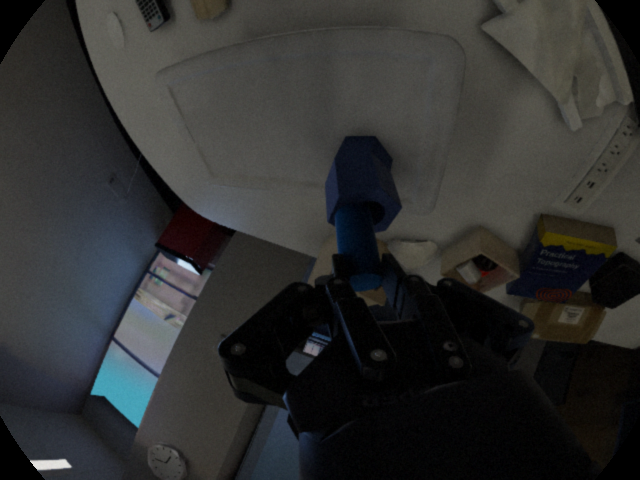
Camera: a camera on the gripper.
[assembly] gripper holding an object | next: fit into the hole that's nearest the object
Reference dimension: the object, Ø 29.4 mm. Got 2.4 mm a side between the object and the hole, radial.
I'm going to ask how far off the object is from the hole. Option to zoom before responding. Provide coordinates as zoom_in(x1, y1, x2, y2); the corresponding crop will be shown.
zoom_in(290, 140, 420, 270)
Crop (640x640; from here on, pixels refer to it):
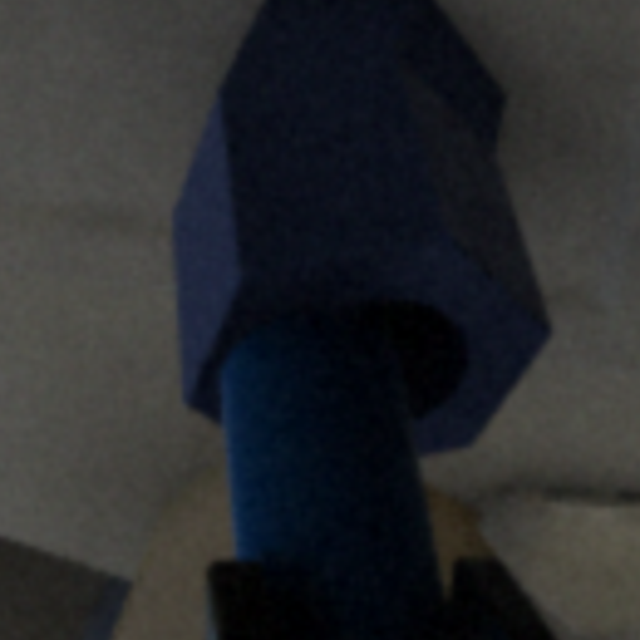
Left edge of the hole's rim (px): [266, 386]
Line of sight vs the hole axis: 50 deg
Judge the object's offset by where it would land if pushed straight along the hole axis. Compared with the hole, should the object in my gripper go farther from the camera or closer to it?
It should go farther from the camera.
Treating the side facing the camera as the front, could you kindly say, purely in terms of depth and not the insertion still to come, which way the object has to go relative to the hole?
Toward the back
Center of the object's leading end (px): [309, 373]
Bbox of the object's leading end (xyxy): [219, 311, 398, 428]
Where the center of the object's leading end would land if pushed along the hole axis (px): [308, 364]
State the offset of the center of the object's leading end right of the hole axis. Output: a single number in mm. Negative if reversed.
-9.6
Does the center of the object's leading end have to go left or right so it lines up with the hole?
Right
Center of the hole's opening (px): [368, 370]
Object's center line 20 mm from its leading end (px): [324, 473]
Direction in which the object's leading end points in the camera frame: [-0.04, -0.82, 0.56]
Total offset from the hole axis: 10.3 mm
